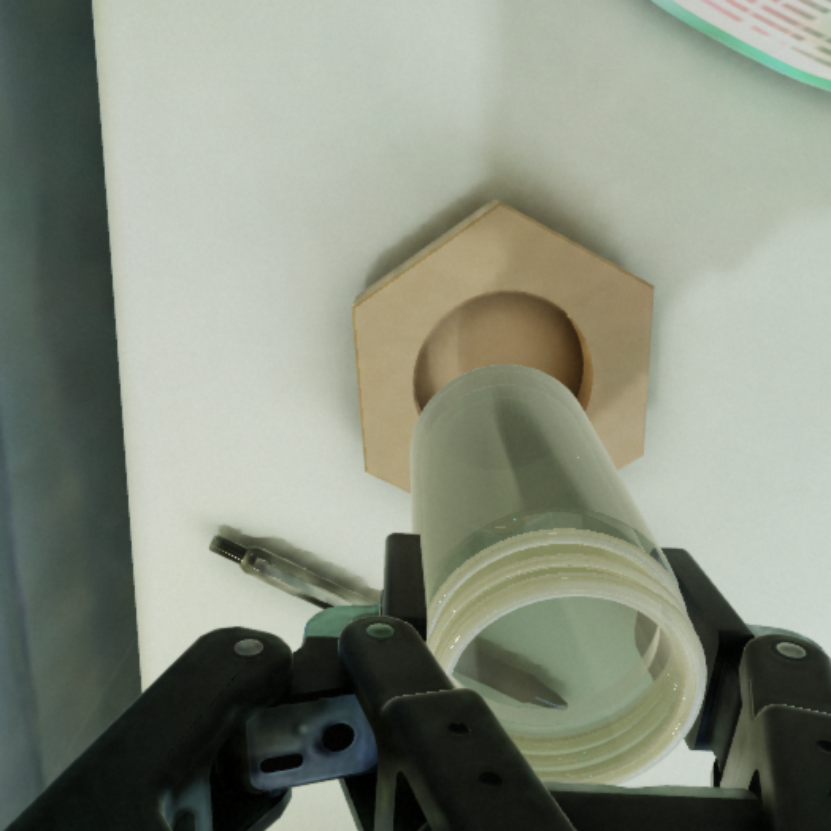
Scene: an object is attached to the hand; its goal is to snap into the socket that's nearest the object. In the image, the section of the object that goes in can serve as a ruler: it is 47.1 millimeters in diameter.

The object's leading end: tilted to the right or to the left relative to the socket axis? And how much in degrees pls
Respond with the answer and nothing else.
1° left
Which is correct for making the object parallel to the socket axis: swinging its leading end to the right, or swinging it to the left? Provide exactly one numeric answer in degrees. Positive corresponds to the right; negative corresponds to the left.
1
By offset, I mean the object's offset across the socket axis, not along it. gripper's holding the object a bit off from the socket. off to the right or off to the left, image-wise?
to the left
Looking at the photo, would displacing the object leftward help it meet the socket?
No
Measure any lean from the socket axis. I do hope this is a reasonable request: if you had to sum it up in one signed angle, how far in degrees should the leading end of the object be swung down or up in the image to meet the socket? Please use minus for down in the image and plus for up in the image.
-5°
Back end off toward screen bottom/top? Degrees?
Toward screen bottom, 5°
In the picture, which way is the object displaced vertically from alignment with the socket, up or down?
Down
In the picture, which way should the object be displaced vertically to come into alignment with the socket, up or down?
Up
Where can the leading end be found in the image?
(498, 449)
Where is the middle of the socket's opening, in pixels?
(502, 384)
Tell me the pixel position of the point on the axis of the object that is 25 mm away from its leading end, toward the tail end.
(509, 487)
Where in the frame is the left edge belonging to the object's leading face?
(411, 448)
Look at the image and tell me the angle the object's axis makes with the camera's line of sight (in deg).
22
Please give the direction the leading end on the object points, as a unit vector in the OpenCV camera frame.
[0.02, -0.50, 0.86]
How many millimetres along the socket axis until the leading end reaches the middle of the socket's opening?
Can't tell exactly from nearly end-on: roughly 22 to 49 mm. A side view would settle it.
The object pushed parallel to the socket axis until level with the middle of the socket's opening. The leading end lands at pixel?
(489, 420)
